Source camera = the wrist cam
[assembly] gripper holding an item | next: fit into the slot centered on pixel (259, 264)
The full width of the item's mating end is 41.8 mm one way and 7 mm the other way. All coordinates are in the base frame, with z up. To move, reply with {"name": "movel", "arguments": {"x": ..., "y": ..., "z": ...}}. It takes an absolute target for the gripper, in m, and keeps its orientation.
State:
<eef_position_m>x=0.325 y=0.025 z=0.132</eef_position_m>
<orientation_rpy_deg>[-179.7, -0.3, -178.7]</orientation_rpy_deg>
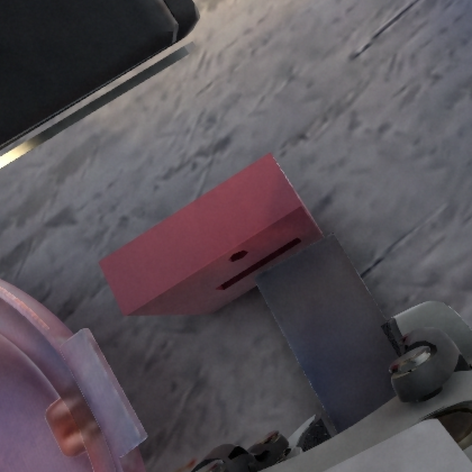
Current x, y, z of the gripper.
x=0.325 y=0.025 z=0.132
